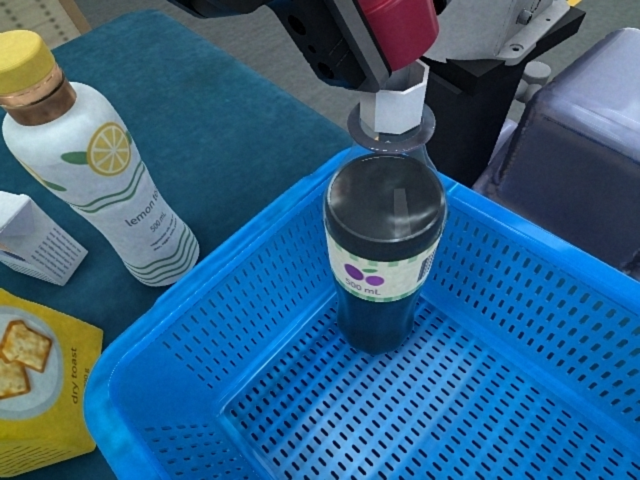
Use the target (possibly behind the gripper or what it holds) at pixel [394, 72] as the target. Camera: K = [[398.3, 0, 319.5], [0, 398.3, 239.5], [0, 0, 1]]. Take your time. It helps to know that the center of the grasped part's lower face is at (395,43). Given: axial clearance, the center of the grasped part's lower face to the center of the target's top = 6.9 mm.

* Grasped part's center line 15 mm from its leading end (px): (380,2)
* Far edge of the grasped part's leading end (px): (396,18)
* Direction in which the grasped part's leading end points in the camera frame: [0.46, 0.50, 0.73]
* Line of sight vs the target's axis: 55°
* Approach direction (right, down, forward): [0.08, 0.54, 0.84]
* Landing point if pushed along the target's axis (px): (393,62)
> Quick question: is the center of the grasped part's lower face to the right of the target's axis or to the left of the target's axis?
Left
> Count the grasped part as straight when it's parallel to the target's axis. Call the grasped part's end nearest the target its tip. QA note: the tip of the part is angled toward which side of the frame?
Right
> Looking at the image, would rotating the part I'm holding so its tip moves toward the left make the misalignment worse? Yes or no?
No
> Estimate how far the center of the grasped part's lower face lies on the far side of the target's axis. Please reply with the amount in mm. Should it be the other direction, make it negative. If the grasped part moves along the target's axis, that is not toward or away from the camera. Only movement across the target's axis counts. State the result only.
6.0
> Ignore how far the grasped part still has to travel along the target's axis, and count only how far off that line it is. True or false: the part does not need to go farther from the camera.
True
